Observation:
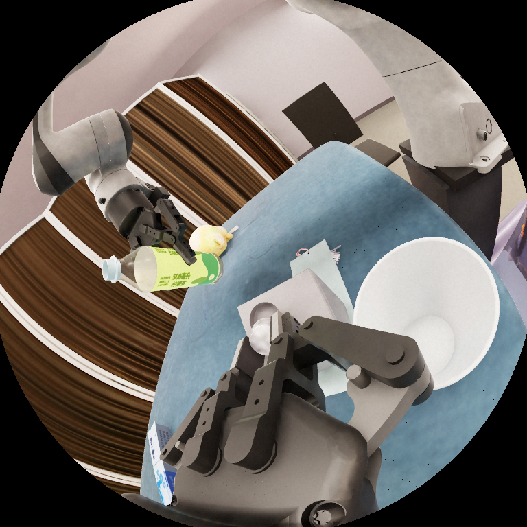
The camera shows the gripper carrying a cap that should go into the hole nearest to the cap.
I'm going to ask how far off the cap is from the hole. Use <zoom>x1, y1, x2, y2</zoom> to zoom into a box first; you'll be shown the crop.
<zoom>210, 270, 310, 370</zoom>
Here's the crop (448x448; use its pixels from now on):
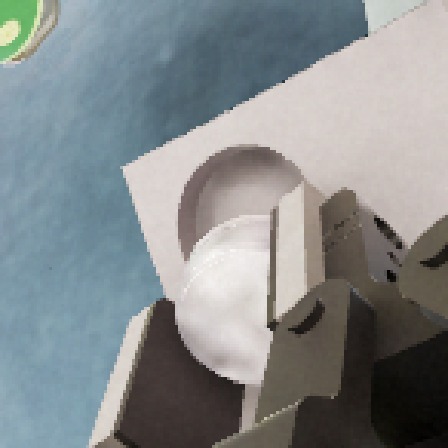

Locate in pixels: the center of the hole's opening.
[244, 223]

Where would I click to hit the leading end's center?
[264, 286]

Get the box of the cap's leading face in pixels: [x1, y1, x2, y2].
[185, 213, 345, 353]

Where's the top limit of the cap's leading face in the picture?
[251, 214]

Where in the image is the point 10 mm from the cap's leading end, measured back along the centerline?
[257, 314]

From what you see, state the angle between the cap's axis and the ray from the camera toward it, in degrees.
28

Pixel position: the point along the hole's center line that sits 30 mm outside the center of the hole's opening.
[155, 225]

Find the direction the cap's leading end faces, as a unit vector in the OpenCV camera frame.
[0.14, -0.11, 0.98]

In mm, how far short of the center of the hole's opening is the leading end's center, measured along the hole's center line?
10.1 mm

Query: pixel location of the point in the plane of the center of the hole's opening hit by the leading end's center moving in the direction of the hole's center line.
[289, 282]

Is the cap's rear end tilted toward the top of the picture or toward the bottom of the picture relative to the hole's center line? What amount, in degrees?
24° down

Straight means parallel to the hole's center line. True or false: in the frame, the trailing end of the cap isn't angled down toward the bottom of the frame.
False

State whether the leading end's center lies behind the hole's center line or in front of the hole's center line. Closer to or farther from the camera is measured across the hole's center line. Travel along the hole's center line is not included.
in front

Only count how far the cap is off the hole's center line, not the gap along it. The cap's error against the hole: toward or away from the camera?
Toward

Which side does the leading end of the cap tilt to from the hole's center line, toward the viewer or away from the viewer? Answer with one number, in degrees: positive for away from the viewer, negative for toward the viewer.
17

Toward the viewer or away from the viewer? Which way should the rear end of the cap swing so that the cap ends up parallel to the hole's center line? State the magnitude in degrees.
17° away

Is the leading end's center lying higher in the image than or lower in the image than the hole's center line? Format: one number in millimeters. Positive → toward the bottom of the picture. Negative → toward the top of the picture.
11.9

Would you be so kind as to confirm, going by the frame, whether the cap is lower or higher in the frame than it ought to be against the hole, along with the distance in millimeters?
Lower, 11.9 mm
